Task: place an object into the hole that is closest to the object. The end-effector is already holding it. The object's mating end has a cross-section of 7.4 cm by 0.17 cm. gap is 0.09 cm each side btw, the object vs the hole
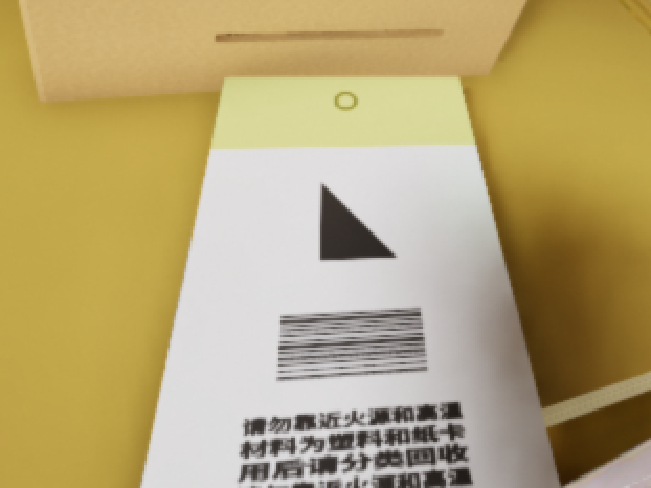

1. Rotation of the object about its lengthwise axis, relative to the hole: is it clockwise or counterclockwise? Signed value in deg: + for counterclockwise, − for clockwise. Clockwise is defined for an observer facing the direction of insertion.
+9
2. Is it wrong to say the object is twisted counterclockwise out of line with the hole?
No
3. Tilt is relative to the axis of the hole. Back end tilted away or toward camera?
toward
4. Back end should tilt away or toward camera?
away
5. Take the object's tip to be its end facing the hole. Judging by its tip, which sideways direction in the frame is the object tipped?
Right
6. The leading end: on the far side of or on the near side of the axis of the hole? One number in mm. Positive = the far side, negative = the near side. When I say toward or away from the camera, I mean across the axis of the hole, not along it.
+8.9
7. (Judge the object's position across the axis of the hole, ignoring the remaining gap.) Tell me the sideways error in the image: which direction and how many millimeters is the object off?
Left, 2.3 mm
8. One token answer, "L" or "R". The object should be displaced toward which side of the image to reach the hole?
R
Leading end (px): (345, 77)
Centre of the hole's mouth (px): (338, 35)
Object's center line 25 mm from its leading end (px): (346, 145)
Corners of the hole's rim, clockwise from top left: (215, 33), (445, 29), (441, 36), (214, 42)
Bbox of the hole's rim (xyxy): [214, 29, 445, 42]
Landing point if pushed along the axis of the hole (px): (337, 55)
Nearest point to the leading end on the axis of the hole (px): (346, 57)
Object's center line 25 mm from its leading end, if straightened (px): (365, 142)
